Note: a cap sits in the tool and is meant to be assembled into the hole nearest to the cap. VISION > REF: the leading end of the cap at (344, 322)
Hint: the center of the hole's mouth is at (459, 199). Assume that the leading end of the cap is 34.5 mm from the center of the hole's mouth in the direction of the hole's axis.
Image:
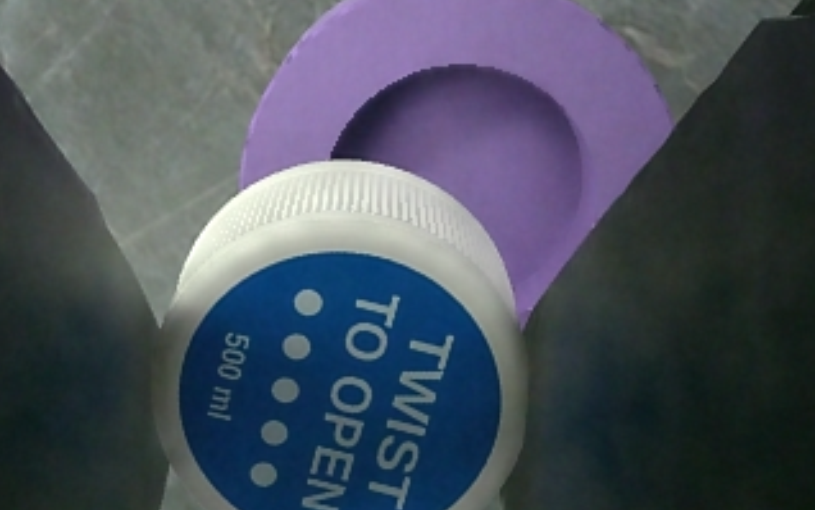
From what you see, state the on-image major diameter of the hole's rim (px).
274 px
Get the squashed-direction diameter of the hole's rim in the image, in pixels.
261 px
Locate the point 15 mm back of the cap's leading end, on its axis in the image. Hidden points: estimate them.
(339, 400)
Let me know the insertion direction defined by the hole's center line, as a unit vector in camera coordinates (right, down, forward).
[0.05, -0.22, 0.97]
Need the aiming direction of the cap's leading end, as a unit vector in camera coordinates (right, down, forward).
[0.05, -0.25, 0.97]
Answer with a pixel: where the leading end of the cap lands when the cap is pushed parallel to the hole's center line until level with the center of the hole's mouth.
(352, 218)
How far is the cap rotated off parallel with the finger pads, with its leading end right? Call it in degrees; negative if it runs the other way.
0
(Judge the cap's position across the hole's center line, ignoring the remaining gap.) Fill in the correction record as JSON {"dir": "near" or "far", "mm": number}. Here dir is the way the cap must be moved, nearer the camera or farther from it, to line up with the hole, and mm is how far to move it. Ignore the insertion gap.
{"dir": "near", "mm": 1}
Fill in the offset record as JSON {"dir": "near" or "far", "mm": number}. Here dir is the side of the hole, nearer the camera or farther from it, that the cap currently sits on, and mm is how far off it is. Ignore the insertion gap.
{"dir": "far", "mm": 1}
